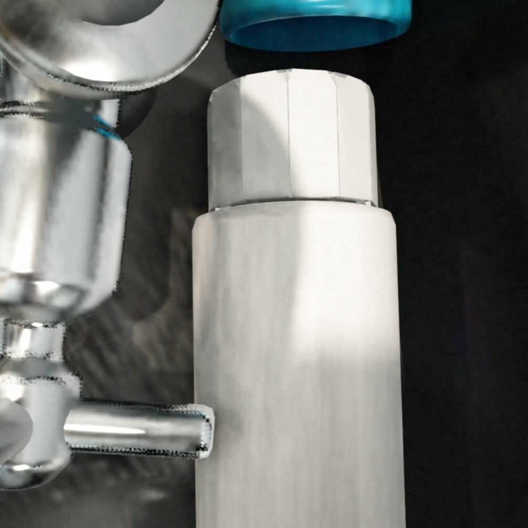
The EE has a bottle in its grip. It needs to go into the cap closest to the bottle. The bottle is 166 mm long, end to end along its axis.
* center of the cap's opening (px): (314, 35)
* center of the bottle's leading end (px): (289, 102)
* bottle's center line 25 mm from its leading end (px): (292, 225)
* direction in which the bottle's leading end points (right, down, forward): [-0.02, -1.00, 0.05]
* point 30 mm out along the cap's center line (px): (314, 180)
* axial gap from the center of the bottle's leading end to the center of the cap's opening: 14.0 mm
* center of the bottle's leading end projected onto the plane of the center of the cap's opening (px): (289, 28)
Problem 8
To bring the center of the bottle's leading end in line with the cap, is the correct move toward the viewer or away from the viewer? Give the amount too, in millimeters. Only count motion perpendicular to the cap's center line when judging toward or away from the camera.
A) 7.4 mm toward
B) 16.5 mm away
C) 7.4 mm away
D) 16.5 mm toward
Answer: C
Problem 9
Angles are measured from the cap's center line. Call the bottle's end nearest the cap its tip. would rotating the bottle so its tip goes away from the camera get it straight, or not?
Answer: no
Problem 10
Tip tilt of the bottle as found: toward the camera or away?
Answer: As found, the tip is tilted 15° away from the camera.
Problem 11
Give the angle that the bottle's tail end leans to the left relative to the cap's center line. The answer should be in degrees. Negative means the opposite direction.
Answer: -1
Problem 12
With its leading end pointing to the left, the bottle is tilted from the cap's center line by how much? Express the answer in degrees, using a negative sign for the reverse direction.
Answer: +1
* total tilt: 15°
